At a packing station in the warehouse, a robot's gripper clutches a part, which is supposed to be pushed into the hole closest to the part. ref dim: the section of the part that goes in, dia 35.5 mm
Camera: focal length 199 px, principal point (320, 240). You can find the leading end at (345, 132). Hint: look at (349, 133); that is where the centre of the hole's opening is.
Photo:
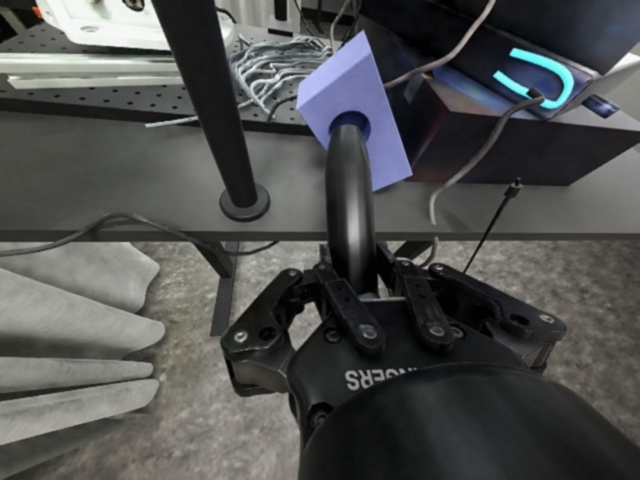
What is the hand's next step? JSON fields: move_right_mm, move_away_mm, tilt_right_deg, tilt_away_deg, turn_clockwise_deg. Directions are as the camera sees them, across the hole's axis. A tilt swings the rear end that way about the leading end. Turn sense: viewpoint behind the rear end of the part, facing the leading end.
{"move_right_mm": 3.1, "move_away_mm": 6.1, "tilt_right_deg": 4, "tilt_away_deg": -28, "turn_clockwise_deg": 0}
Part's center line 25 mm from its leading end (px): (346, 161)
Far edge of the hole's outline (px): (351, 151)
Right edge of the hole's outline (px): (370, 128)
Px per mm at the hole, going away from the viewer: 1.1
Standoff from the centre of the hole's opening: 8 mm
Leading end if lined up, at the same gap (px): (349, 138)
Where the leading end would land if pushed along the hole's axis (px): (344, 127)
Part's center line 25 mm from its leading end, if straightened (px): (347, 150)
